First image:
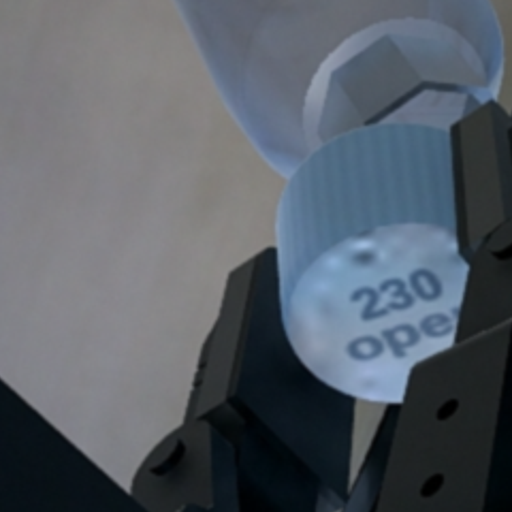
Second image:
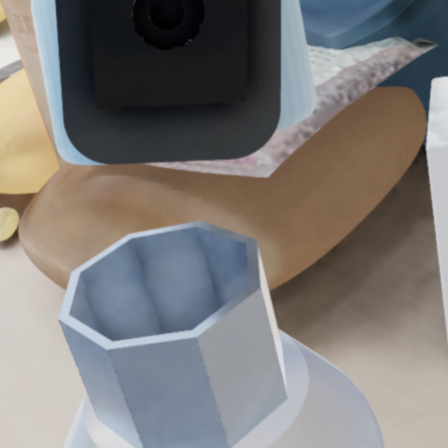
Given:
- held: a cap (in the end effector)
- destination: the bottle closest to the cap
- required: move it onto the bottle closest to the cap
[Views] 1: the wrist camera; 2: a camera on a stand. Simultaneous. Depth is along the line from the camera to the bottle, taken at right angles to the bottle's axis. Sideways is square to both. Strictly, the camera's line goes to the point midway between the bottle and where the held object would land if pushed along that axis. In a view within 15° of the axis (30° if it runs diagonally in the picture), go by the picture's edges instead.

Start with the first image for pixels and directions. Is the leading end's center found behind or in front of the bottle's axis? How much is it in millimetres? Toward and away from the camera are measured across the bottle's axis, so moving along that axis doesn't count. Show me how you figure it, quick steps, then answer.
The first image: leading end at (394, 216), bottle at (435, 160)
The second image: leading end at (184, 132), bottle at (157, 279)
Let g be the gap along the axis, d the offset away from the first image's camera, and s the offset to the right in the first image
s ≈ -9.9 mm
In the first image it looks 3.2 mm out along the axis: 0.57 g + 0.82 d + 0.03 s = 3.2
In the second image it looks 17.5 mm out along the axis: 0.84 g + 0.14 d - 0.52 s = 17.5
Solving: g = 15.8 mm, d = -6.7 mm
=> in front, 6.7 mm

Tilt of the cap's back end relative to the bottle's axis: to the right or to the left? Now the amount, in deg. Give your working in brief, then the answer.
Leading end at (394, 216)
20 mm back along its center line: (405, 306)
If it were straight, that would be at (440, 291)
The difference has a component of 37.9 px to the left
At about 7.52 px/mm, that's 37.9 / 7.52 = 5.0 mm
Its back end leans asin(5.0 / 20) = 14° that way, so its leading end points to the right
=> left, 14 degrees

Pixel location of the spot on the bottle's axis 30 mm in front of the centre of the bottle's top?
(506, 260)

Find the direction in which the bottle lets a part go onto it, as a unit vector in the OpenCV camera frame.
[-0.36, -0.48, 0.80]

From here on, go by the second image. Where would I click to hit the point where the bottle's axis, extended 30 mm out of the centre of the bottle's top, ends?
(92, 70)

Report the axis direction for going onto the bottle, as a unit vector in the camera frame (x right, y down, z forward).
[0.30, 0.85, 0.43]

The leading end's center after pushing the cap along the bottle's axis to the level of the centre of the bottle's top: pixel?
(211, 231)

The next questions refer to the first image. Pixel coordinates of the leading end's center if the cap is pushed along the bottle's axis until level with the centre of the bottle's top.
(362, 165)
